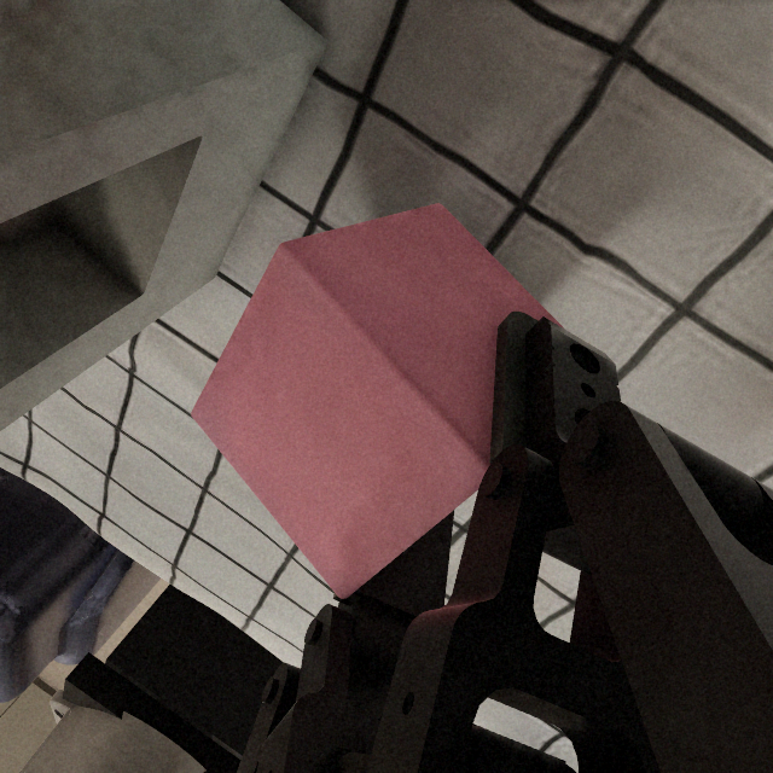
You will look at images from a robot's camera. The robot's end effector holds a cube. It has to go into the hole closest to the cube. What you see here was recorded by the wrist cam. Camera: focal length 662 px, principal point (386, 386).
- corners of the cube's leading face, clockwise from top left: (277, 239), (441, 198), (338, 344), (185, 414)
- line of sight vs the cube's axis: 71°
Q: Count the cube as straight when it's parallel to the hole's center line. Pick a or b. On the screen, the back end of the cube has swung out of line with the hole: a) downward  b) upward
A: a
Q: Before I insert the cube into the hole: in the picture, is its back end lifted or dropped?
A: Dropped
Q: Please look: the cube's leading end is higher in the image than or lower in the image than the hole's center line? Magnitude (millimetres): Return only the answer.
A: higher, 24.5 mm
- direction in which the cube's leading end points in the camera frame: [-0.65, -0.74, 0.17]
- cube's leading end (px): (315, 304)
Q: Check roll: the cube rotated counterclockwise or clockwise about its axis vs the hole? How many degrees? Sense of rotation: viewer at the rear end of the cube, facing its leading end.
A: clockwise, 2°
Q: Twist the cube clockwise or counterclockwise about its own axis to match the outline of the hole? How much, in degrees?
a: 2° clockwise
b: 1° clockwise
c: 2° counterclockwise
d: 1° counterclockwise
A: c
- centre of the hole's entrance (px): (88, 269)
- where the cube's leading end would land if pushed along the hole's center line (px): (164, 179)
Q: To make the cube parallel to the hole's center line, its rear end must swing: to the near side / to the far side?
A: far side
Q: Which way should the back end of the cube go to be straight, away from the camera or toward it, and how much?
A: Away from the camera, 12 degrees.
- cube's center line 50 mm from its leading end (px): (473, 484)
